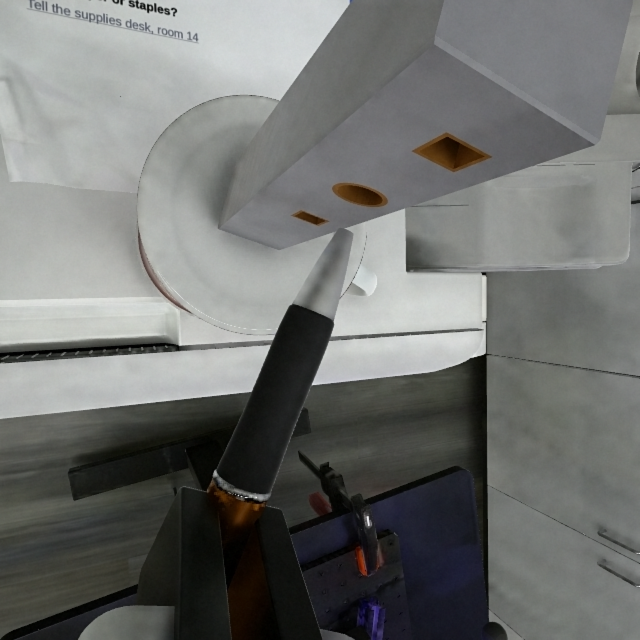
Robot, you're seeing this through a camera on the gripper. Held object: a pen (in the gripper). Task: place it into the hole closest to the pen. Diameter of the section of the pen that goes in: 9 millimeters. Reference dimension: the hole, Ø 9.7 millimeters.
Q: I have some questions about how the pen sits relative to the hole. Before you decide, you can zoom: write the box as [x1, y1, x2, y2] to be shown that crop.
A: [210, 120, 480, 390]
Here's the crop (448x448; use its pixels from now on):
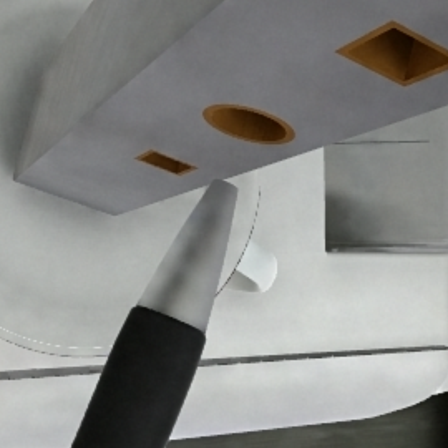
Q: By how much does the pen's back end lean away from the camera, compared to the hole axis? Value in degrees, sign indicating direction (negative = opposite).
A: 0
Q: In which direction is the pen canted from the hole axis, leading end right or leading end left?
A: right
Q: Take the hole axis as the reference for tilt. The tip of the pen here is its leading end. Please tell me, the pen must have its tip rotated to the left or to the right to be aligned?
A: To the left.
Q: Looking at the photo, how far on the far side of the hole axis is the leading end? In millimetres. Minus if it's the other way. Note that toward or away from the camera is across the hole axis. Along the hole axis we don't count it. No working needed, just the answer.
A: 0.3
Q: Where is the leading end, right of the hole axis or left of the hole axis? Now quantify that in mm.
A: 0.8 mm left
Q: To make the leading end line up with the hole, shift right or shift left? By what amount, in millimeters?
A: 0.8 mm right
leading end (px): (225, 185)
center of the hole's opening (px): (248, 125)
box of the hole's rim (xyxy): [211, 108, 286, 141]
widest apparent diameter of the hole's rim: 78 px
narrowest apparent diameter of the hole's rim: 27 px
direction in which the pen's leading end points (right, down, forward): [0.38, -0.92, 0.06]
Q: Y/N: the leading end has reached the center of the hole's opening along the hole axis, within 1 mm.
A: no
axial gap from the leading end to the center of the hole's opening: 8.0 mm
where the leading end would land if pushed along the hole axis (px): (242, 124)
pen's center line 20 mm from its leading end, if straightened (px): (184, 339)
